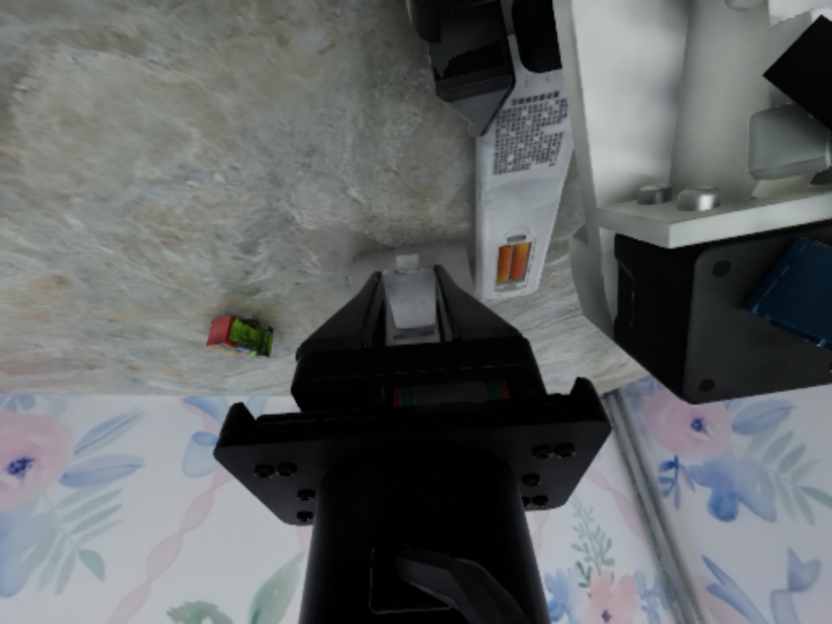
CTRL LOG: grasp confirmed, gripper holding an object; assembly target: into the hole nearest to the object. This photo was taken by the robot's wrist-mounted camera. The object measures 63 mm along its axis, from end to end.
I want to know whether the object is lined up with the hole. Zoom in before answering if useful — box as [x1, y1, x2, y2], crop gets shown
[320, 250, 490, 420]
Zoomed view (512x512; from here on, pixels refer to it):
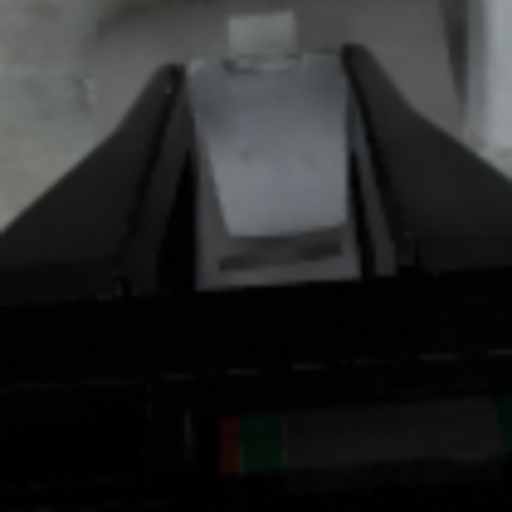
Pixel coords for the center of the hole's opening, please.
(279, 256)
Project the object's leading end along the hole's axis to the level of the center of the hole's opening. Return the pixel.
(289, 234)
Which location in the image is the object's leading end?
(287, 229)
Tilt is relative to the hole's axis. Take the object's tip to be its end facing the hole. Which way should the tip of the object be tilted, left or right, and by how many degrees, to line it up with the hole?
Right, 5 degrees
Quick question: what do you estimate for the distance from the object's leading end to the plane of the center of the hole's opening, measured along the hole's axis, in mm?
2 mm
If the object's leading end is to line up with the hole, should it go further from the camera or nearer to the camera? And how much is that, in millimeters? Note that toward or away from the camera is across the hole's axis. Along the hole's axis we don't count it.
nearer, 4 mm
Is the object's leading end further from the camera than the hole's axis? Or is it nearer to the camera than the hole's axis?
further
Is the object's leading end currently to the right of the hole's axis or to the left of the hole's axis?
right
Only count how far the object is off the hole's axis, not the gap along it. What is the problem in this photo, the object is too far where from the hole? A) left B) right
B
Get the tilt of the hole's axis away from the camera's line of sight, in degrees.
27°
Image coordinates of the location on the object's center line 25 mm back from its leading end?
(279, 169)
